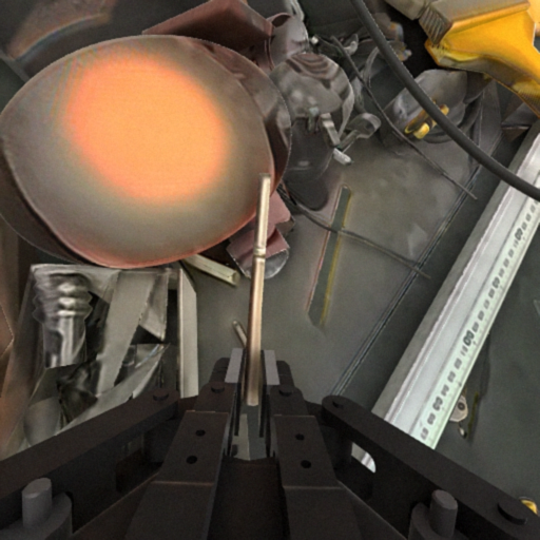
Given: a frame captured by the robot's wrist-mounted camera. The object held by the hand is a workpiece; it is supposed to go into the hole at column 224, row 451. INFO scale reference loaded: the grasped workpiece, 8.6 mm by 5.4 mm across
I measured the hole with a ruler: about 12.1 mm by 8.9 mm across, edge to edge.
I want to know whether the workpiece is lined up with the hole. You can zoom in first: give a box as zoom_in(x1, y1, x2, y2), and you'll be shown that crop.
zoom_in(170, 340, 320, 490)
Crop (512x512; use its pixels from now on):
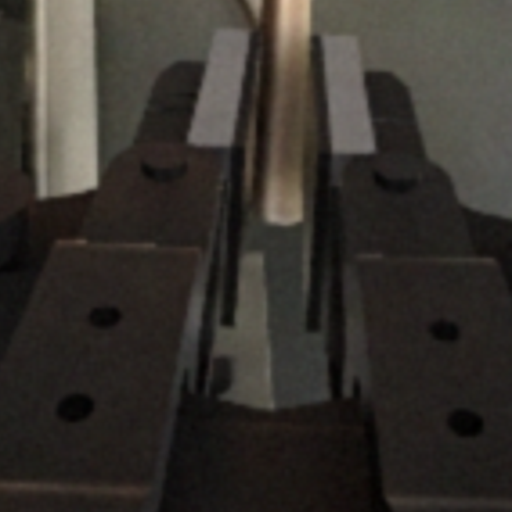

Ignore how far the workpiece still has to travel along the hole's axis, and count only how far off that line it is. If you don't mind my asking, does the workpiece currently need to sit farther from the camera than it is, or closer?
closer

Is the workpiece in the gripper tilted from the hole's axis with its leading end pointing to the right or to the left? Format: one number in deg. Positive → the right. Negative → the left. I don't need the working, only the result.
-7

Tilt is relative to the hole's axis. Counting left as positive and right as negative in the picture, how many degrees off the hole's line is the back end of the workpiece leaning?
-7°

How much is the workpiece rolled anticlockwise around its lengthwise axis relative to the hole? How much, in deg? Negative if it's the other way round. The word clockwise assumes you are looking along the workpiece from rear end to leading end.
-1

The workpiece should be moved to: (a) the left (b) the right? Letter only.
a

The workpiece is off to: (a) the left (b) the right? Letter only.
b

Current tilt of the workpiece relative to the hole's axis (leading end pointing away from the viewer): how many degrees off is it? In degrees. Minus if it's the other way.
1

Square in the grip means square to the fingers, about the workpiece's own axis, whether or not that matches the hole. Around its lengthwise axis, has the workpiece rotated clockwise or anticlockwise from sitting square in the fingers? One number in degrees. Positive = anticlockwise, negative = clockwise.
2

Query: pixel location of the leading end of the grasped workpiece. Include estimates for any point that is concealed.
(275, 217)

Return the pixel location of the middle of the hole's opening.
(187, 380)

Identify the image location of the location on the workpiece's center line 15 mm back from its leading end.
(281, 116)

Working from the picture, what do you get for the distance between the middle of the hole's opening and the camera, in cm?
16.2 cm

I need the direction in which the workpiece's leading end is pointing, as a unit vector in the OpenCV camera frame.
[-0.06, 1.00, 0.01]

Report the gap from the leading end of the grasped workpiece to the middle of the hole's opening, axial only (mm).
15.7

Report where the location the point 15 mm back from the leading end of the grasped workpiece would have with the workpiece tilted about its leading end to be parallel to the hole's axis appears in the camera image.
(268, 116)

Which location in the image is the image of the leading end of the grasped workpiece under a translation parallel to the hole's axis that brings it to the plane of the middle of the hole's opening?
(282, 322)
